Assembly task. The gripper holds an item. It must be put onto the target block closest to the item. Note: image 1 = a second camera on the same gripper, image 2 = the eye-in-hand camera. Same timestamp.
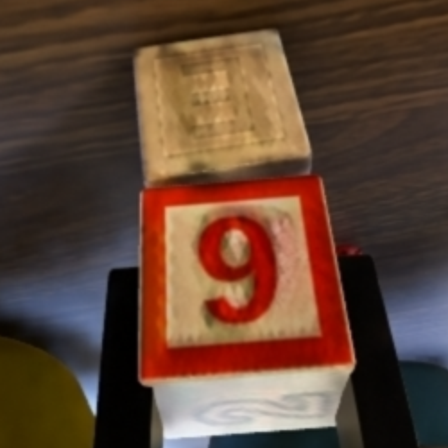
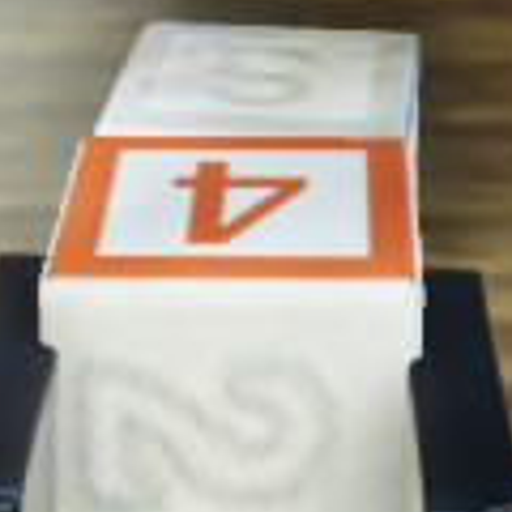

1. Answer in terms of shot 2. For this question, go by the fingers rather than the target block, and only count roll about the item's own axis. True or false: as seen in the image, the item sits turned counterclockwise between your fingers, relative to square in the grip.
True
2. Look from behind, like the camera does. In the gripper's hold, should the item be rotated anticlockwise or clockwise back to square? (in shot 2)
It should be rotated clockwise by 2 degrees.
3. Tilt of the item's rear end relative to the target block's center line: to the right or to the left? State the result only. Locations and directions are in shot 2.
Right
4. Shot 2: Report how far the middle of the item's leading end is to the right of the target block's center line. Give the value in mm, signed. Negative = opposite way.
0.0
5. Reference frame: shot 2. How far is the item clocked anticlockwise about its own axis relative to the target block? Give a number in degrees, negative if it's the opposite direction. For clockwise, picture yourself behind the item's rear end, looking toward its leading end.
0
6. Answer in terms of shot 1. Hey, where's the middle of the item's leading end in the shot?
(233, 222)
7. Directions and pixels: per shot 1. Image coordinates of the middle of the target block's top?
(231, 208)
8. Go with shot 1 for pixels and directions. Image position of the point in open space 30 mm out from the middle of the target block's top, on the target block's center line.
(263, 391)
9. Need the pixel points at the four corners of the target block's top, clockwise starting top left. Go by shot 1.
(141, 181), (314, 154), (308, 231), (160, 255)
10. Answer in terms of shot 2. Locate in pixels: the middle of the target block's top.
(245, 280)
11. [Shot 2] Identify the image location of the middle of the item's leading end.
(243, 288)
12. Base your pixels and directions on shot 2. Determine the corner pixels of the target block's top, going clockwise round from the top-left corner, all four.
(89, 124), (405, 139), (399, 433), (93, 414)
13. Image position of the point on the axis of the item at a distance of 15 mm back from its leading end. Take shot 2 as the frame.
(238, 366)
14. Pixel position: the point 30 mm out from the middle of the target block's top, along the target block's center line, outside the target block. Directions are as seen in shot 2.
(200, 438)
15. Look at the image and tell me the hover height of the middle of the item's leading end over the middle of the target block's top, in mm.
2.4
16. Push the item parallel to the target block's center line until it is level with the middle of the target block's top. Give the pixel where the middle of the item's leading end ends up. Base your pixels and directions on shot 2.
(247, 277)
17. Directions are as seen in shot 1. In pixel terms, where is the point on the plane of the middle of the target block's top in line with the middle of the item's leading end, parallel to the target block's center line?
(231, 209)
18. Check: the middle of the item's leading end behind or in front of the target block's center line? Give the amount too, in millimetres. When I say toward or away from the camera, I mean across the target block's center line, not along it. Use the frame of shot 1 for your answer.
0.3 mm behind
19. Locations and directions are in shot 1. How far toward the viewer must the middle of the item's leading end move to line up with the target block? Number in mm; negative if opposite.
+0.3
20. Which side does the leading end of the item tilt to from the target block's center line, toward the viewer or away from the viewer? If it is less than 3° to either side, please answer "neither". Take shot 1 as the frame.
neither
